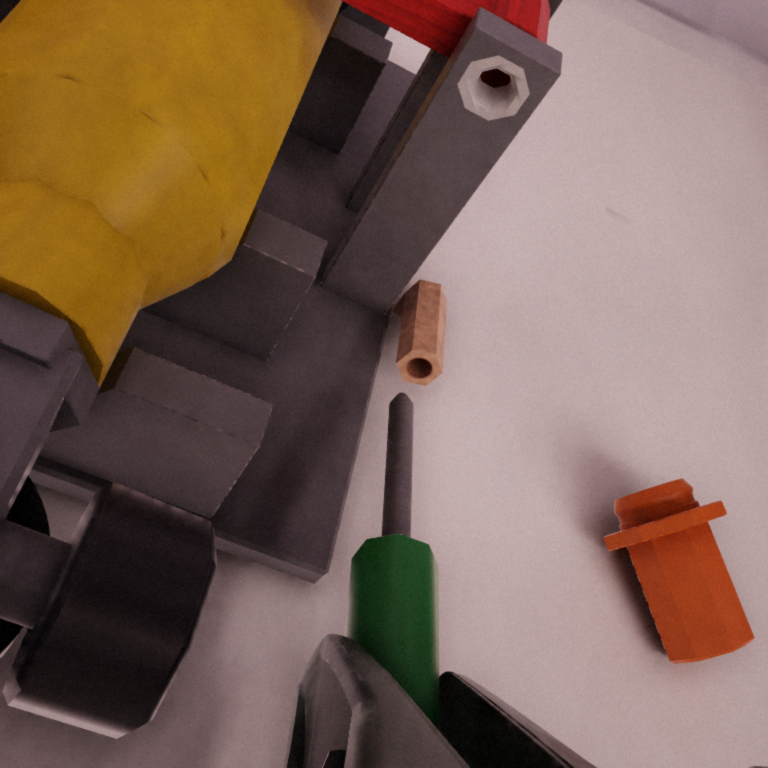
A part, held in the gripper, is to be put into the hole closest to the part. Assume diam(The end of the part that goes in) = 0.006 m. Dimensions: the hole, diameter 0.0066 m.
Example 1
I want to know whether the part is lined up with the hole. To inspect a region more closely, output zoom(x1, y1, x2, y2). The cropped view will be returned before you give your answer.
zoom(330, 310, 500, 480)
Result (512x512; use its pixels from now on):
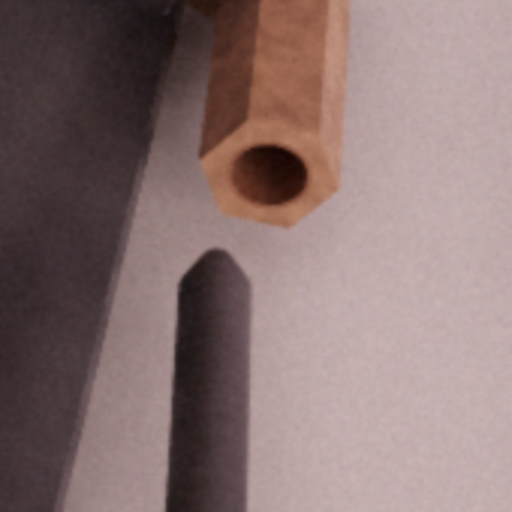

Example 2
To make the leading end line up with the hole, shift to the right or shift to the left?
right

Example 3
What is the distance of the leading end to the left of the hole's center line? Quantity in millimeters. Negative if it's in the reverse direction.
+4

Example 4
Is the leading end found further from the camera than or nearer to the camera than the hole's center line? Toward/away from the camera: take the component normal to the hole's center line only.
nearer

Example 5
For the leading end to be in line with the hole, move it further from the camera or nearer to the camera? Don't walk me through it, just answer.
further

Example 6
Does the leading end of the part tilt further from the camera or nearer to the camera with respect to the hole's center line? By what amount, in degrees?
nearer, 0.6 degrees

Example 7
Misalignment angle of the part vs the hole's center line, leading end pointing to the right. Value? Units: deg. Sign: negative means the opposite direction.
-2.7

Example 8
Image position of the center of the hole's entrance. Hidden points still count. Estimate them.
(269, 175)

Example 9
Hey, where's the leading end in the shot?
(216, 258)

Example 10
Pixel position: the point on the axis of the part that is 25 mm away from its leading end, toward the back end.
(207, 479)

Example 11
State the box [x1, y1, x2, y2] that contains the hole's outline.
[231, 145, 307, 205]

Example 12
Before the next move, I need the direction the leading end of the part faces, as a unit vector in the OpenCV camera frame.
[0.04, -0.64, 0.76]

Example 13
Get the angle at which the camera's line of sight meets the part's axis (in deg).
41.0 degrees

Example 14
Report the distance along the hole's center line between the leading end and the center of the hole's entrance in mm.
14 mm

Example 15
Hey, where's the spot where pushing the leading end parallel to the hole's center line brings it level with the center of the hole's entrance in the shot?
(228, 155)

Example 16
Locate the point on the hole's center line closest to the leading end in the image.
(259, 279)
